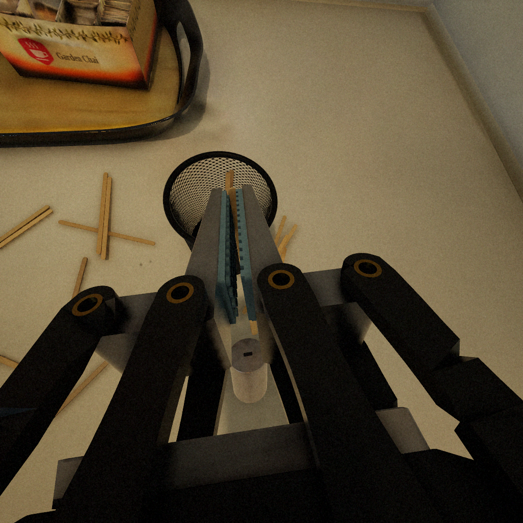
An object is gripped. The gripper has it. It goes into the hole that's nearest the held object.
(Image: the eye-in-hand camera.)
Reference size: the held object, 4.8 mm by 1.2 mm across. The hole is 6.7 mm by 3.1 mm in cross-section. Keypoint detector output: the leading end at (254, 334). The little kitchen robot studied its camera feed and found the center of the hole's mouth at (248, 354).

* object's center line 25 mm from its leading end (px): (251, 311)
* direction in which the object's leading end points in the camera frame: [0.08, 0.82, 0.56]
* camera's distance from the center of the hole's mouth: 18.2 cm
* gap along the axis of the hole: 12.5 mm
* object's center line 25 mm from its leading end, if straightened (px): (253, 310)
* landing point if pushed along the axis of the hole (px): (255, 344)

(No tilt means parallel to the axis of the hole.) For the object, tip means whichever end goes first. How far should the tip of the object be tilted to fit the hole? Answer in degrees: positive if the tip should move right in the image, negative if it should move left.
-4°

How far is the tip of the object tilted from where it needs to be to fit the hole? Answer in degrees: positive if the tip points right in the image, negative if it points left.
+4°

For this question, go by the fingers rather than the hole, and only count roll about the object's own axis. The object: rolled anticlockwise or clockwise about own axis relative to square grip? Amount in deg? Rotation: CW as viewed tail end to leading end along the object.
Can't tell exactly from this view: probably between 5° anticlockwise and 46° anticlockwise. A closer look or another angle would help.

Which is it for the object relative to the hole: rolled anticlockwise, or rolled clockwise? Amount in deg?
Unclear from this view: probably between 5° clockwise and 36° anticlockwise. A closer look or another angle would help.

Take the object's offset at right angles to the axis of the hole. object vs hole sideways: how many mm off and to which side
6.1 mm, right

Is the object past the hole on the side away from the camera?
Yes

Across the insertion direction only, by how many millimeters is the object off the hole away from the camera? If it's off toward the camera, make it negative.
+7.8 mm
